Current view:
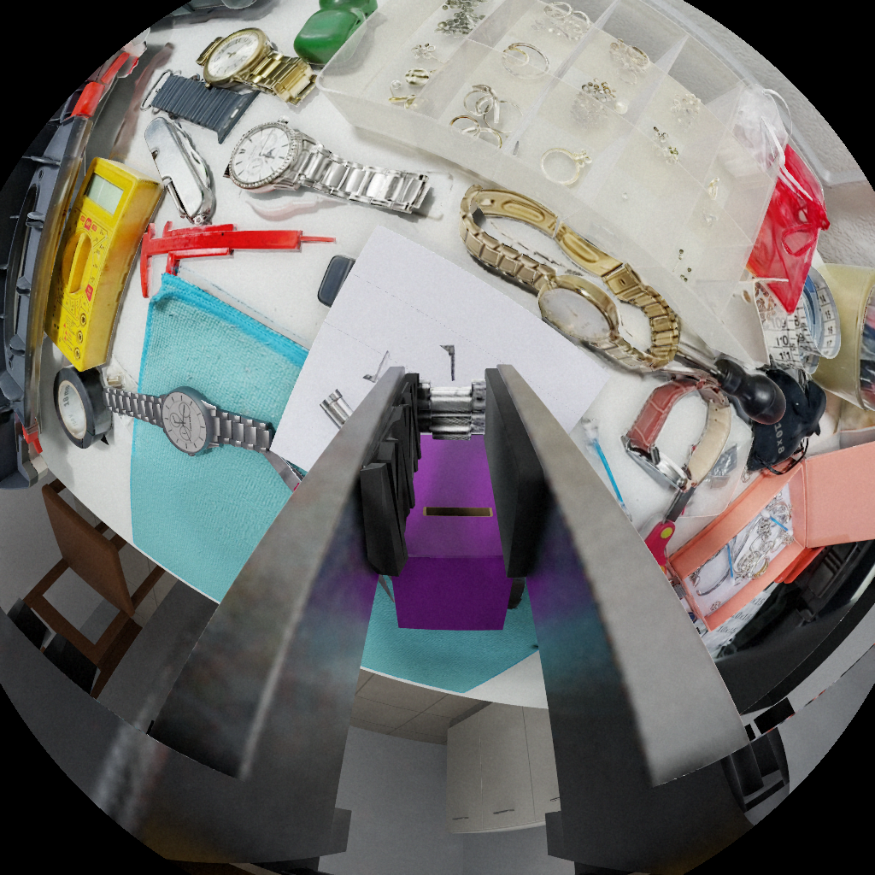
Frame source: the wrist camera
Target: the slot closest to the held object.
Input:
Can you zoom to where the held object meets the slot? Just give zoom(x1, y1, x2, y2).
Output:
zoom(330, 350, 530, 550)
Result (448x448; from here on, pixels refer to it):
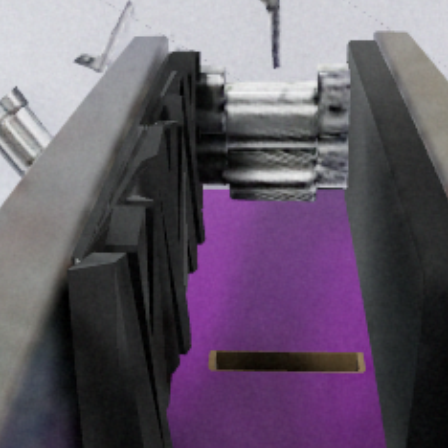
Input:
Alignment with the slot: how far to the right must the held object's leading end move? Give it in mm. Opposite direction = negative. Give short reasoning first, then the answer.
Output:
Leading end at [273, 198], slot at [286, 361]
Gap along the axis ≈ 24.0 mm
Pushed straight in, it lands at [271, 370]
Its miss has a component of 15.5 px to the left
Scale that way ≈ 7.72 px/mm
Offset = 15.5 / 7.72 = 2.0 mm
Answer: 2.0
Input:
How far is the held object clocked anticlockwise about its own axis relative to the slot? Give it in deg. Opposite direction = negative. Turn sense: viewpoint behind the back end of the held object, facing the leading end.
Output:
-1
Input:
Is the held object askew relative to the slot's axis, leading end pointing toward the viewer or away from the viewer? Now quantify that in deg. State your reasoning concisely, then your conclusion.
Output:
If it were straight, the held object would be seen about 67° from end-on
It's seen about 61° from end-on
Its back end leans 67 - 61 = 6° toward the viewer, so its leading end points away from the viewer
Answer: 6° away
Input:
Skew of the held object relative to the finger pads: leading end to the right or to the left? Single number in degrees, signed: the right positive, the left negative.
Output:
0
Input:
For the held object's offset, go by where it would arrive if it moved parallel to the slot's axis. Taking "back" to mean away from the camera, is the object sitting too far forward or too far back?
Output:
too far forward
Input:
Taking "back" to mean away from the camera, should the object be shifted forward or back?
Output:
back
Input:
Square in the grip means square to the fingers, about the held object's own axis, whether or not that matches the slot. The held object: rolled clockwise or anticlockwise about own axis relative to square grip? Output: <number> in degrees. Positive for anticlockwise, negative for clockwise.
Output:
-1
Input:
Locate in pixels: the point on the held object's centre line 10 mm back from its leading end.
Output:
[272, 117]
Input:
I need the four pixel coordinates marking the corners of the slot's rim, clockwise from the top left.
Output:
[216, 351], [356, 352], [359, 371], [213, 369]
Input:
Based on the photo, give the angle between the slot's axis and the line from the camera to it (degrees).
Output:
55
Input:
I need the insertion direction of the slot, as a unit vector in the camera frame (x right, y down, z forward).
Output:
[0.01, 0.92, 0.39]
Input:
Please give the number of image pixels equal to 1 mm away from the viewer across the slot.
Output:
4.4
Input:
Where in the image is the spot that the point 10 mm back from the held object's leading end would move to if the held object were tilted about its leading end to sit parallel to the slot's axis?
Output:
[273, 114]
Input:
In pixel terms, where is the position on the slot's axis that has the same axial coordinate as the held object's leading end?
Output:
[290, 192]
